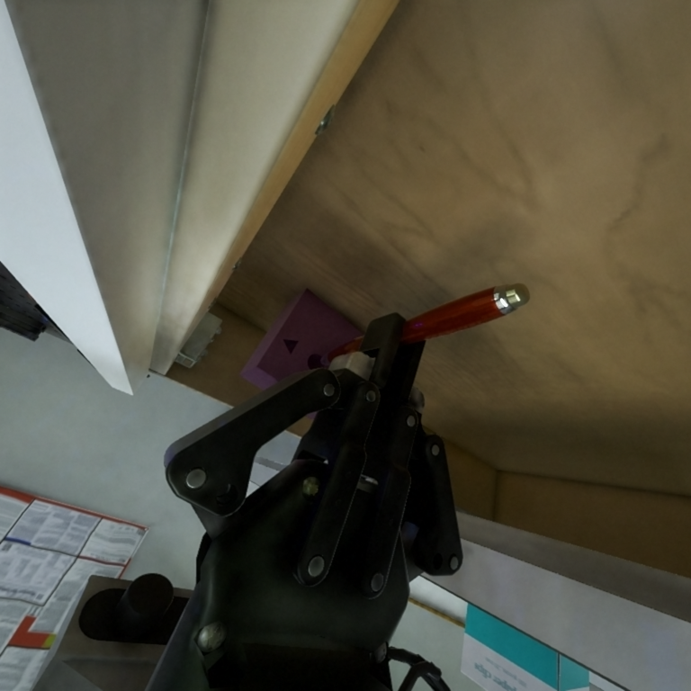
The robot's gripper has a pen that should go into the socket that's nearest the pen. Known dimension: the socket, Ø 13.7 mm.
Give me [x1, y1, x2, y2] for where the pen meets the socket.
[270, 310, 370, 410]
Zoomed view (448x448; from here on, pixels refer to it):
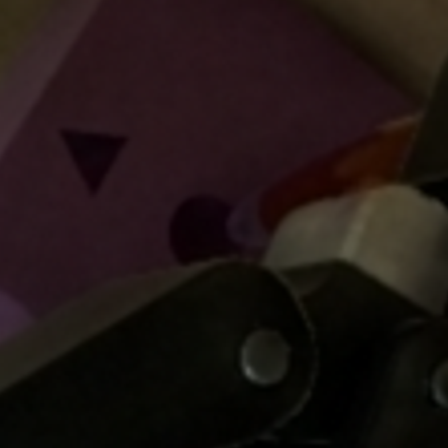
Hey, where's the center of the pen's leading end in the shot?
(235, 229)
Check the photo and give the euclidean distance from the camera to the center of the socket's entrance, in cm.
20.5 cm
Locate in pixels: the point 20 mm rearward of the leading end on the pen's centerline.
(304, 206)
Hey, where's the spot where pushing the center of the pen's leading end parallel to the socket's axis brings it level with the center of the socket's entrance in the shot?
(227, 232)
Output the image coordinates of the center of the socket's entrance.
(207, 236)
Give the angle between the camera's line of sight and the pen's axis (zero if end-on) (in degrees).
32
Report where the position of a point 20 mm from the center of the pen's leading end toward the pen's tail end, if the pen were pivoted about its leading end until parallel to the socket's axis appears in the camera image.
(304, 206)
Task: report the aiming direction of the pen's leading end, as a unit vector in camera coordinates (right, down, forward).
[-0.57, 0.21, 0.80]
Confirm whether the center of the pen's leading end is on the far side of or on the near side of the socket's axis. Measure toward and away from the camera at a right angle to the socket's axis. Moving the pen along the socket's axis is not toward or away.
far side
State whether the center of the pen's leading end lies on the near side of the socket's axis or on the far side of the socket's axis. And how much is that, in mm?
4 mm to the far side
